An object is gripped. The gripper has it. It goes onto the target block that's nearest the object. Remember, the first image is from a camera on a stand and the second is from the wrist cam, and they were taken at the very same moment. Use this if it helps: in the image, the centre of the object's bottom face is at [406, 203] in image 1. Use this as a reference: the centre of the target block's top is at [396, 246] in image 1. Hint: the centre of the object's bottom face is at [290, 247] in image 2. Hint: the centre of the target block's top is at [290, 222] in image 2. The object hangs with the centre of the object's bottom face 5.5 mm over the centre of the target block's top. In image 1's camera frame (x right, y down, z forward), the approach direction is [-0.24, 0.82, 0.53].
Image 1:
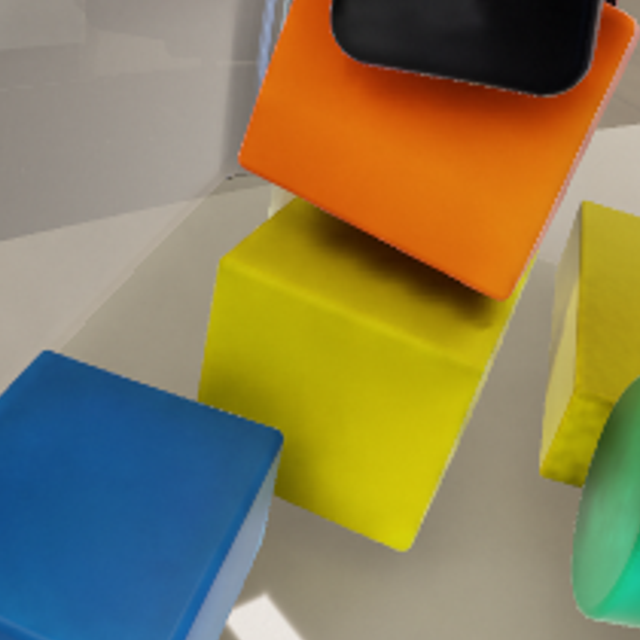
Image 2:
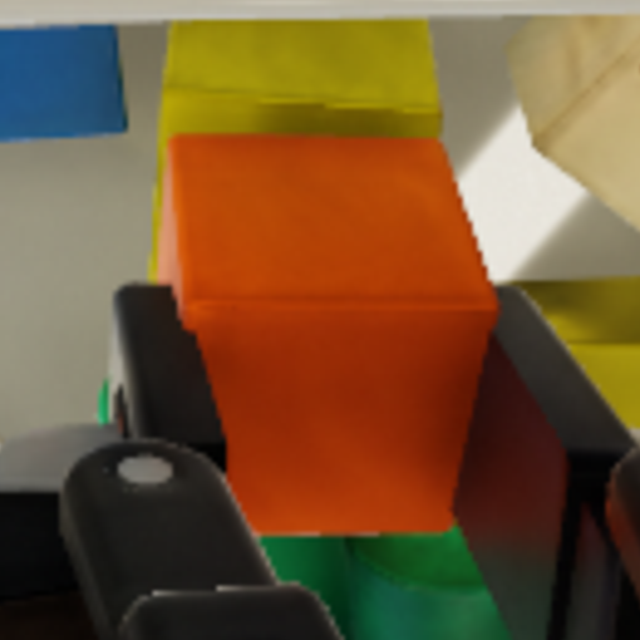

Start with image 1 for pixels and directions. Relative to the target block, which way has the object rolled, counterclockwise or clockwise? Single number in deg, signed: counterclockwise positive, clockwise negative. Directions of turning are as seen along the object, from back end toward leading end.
-1

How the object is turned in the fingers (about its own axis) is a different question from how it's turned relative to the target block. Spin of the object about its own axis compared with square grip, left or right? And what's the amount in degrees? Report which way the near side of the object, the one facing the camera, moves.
0°

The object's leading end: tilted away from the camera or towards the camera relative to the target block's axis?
Towards

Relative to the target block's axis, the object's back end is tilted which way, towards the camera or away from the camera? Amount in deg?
7° away

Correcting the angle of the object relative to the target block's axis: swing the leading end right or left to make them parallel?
Right

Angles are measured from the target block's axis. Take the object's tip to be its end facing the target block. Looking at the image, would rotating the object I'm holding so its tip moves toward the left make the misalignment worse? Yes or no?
Yes

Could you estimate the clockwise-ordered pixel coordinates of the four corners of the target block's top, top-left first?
[214, 255], [332, 162], [543, 239], [485, 363]

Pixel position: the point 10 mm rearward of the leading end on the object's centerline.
[442, 123]

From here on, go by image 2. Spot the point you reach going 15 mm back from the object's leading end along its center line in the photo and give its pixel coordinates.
[313, 336]

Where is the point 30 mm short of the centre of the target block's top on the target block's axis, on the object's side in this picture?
[291, 373]

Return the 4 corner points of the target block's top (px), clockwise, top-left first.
[158, 91], [448, 110], [416, 348], [146, 325]

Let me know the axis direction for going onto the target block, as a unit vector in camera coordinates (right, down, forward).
[0.14, -0.44, 0.89]

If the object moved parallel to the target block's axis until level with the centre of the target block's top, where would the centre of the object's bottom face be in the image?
[290, 222]

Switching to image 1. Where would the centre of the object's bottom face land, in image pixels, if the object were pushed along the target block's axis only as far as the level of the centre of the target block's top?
[395, 246]
